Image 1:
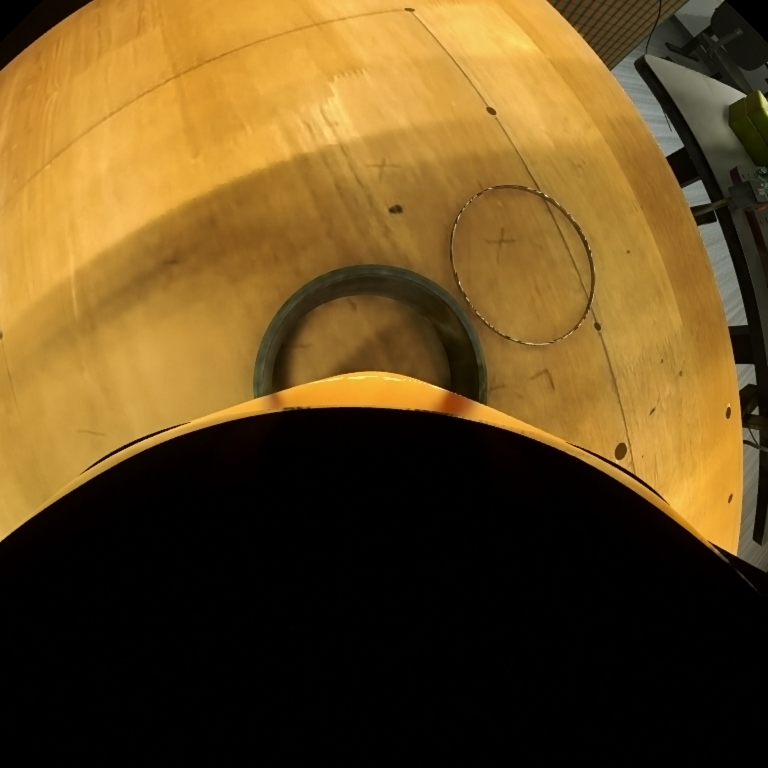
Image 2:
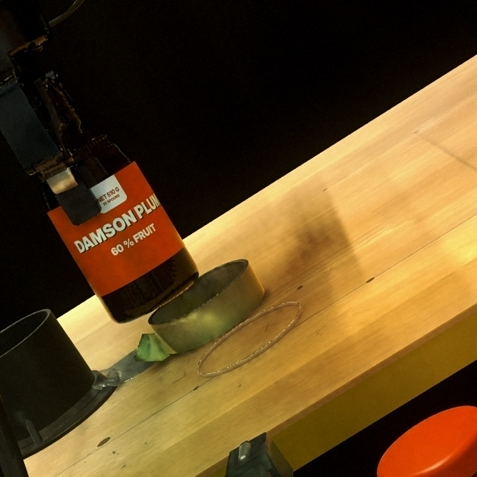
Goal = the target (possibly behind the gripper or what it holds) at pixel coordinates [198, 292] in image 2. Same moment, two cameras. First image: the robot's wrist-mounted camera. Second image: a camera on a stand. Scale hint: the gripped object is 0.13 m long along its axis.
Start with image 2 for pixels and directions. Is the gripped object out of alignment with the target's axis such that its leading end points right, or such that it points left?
left
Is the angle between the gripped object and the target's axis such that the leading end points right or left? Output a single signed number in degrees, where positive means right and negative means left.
-2.7
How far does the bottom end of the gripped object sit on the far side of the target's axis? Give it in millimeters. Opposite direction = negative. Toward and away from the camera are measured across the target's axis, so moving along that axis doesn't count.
17.2
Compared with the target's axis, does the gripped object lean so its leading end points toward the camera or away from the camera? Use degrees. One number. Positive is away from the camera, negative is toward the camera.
-5.4
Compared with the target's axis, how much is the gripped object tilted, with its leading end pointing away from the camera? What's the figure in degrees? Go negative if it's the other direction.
-5.4
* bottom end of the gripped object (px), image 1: (372, 480)
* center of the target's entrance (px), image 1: (374, 383)
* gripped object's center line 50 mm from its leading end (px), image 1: (369, 560)
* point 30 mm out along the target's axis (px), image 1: (385, 388)
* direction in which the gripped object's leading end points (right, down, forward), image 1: [-0.02, -0.05, 1.00]
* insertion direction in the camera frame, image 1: [-0.12, -0.05, 0.99]
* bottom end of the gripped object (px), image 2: (159, 301)
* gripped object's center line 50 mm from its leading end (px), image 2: (123, 241)
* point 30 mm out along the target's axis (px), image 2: (175, 257)
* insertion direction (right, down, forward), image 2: [0.53, 0.82, 0.20]
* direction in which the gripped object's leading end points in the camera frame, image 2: [0.50, 0.86, 0.11]
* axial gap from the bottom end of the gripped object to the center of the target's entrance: 6.2 mm
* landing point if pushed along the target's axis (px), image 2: (164, 308)
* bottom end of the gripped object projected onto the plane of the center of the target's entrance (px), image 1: (370, 475)
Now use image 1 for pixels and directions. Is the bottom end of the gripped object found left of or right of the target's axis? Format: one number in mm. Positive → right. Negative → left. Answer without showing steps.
-1.2
